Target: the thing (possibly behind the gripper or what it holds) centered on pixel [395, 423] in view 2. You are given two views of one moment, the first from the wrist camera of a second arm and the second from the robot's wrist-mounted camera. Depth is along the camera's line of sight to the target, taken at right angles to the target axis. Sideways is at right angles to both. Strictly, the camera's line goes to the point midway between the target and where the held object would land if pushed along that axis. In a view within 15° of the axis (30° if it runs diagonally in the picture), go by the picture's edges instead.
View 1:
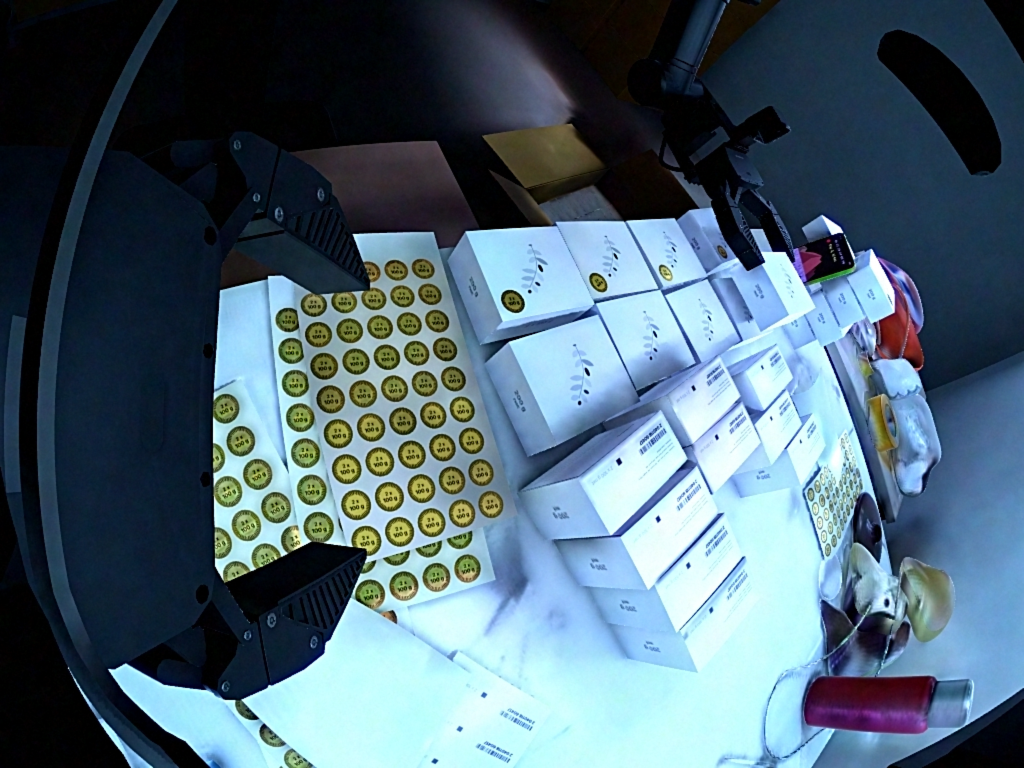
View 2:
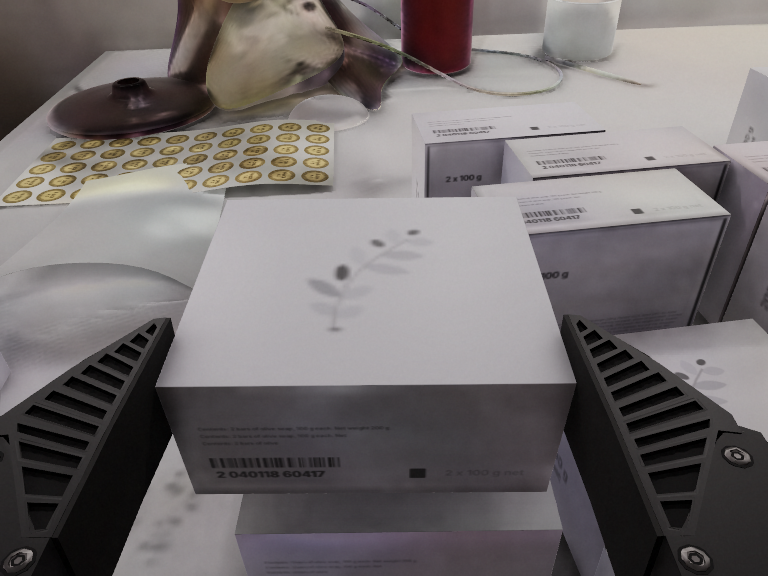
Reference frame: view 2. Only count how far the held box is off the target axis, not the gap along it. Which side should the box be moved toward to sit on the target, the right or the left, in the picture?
right

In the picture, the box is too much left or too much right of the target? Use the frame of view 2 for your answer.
Too much left

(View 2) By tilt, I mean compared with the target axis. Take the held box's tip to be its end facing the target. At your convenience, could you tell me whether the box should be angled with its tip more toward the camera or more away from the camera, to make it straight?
Toward
